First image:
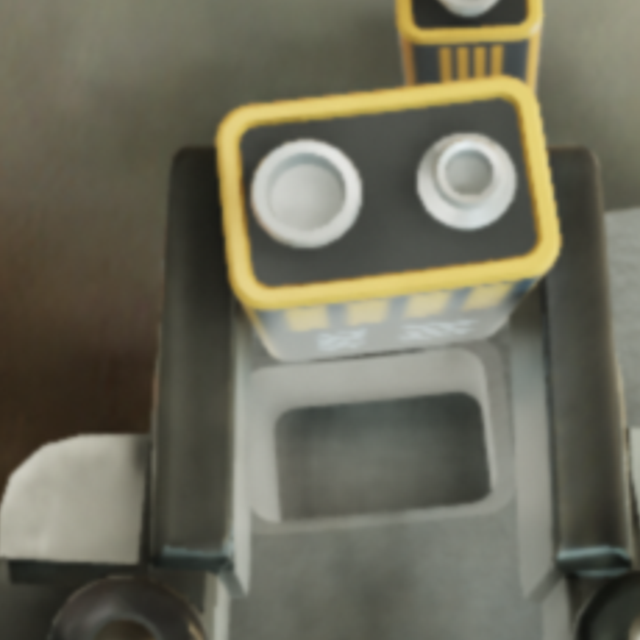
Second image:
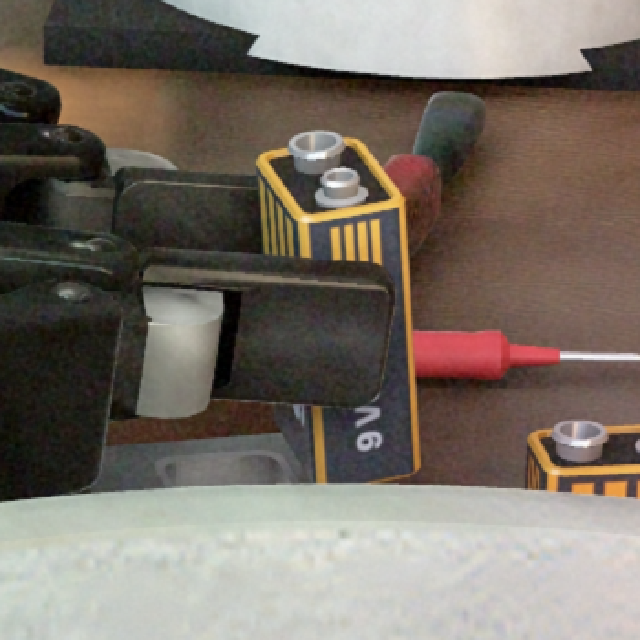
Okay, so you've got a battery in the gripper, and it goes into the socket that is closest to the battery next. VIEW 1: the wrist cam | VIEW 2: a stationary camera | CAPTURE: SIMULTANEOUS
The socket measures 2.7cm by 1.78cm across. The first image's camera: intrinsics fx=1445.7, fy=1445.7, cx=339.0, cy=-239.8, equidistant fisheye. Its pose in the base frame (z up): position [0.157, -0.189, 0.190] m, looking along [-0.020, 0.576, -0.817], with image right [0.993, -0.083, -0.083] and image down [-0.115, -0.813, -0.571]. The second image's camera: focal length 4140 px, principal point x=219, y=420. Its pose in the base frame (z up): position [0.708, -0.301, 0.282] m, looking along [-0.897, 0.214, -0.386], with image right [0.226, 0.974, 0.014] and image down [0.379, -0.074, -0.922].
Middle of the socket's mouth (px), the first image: x=367, y=435
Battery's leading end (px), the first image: x=377, y=276
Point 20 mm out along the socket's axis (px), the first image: x=353, y=407
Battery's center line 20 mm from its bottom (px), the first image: x=381, y=244
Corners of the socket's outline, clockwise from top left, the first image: x=239, y=369, x=481, y=345, x=500, y=500, x=249, y=523
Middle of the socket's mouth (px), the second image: x=237, y=492
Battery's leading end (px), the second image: x=347, y=447
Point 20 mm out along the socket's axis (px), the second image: x=239, y=370
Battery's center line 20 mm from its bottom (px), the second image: x=339, y=329
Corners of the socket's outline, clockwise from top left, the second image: x=160, y=462, x=272, y=453, x=315, y=523, x=199, y=533
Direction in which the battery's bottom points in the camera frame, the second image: [0.07, 0.88, 0.46]
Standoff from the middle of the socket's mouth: 7.5 mm
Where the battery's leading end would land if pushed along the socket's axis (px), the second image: x=346, y=492
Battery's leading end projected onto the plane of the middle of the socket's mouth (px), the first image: x=381, y=292
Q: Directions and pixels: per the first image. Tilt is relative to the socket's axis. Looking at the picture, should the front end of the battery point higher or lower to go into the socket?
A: lower
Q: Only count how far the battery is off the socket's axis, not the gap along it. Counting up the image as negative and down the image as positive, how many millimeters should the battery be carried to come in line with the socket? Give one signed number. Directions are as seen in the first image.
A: +16.5 mm
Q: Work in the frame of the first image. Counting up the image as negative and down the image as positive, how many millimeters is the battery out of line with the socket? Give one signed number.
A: -16.5 mm
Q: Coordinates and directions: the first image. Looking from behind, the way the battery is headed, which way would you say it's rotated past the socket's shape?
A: Counterclockwise.
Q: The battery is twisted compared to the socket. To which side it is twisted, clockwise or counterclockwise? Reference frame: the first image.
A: Counterclockwise
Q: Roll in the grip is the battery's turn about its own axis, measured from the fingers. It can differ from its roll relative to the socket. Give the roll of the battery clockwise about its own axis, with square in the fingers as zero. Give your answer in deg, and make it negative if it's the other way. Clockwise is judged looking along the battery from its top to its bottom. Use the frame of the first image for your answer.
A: -7
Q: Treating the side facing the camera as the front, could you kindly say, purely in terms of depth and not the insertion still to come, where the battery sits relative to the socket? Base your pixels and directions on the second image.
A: Behind it
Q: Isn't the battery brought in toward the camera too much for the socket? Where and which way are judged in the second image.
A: No
